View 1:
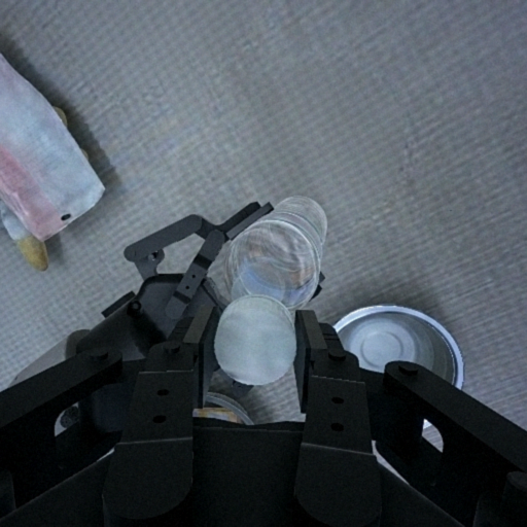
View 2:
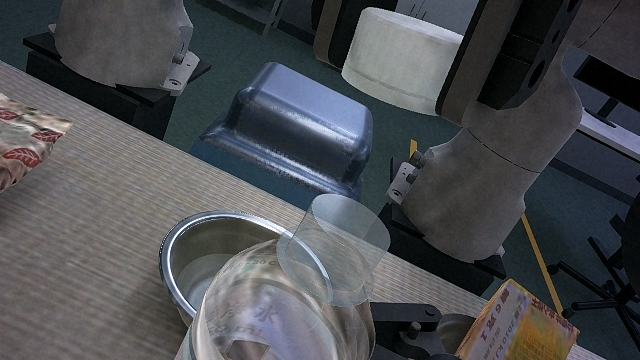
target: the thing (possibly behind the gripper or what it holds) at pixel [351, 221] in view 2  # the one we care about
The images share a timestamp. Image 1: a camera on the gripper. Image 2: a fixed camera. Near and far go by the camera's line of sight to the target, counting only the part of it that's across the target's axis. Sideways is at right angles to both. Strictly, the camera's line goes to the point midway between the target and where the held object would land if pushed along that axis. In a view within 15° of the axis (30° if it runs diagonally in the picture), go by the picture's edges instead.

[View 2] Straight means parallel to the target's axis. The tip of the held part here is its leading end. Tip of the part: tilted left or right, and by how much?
Right by 9°
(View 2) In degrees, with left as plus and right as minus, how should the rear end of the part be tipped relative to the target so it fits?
-9°
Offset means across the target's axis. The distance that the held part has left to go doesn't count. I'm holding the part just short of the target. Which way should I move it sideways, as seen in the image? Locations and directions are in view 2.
Right.
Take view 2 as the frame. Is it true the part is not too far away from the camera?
No
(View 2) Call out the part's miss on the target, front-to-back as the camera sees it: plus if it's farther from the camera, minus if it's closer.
+3.6 mm
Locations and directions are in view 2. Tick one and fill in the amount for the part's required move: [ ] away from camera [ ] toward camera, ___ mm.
Toward camera, 3.6 mm
